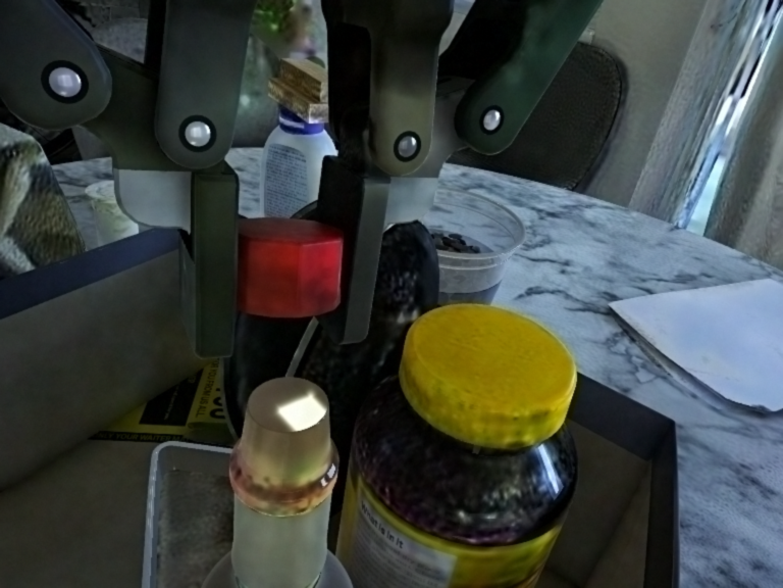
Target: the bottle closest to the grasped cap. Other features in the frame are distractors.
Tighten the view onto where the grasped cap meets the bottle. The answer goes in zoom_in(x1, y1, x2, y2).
zoom_in(120, 190, 490, 560)
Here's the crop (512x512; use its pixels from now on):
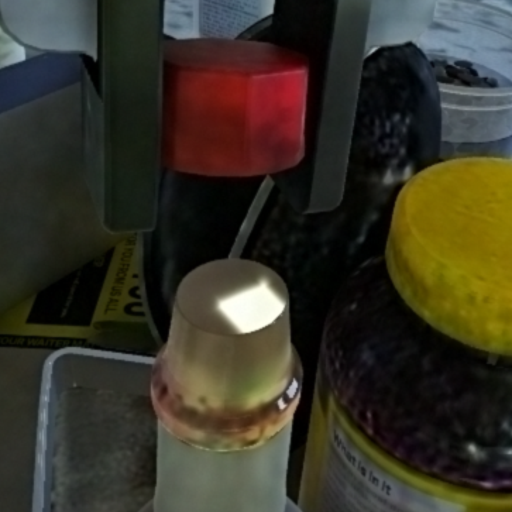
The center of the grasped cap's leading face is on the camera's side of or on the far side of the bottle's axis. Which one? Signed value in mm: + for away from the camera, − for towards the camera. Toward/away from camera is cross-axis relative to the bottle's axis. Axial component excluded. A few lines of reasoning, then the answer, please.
Lower end at (223,148), bottle at (232,294)
Gap along the axis ≈ 25.2 mm
Pushed straight on, it lands at (219,274)
Its miss has a component of 19.8 px away from the camera
Scale that way ≈ 4.18 px/mm
Offset = 19.8 / 4.18 = 4.7 mm
Final answer: 4.7
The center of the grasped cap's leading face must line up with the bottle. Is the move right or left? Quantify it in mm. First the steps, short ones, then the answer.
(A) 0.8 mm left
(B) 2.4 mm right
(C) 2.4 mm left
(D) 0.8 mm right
Lower end at (223,148), bottle at (232,294)
Gap along the axis ≈ 25.2 mm
Pushed straight on, it lands at (219,274)
Its miss has a component of 14.8 px left
Scale that way ≈ 6.16 px/mm
Offset = 14.8 / 6.16 = 2.4 mm
Final answer: B
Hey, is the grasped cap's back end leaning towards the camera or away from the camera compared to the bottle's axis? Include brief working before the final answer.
If it were straight, the grasped cap would be seen about 57° from end-on
It's seen about 72° from end-on
Its back end leans 72 - 57 = 15° away from the camera, so its lower end points towards the camera
Final answer: away
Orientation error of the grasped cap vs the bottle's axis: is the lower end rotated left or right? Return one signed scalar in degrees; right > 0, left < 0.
0
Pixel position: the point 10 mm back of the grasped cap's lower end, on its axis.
(226,84)
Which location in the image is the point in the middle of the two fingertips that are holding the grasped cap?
(209,193)
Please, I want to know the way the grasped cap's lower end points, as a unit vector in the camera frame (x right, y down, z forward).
[-0.09, 0.95, 0.29]
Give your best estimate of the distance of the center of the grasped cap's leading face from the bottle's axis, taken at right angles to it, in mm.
5.3
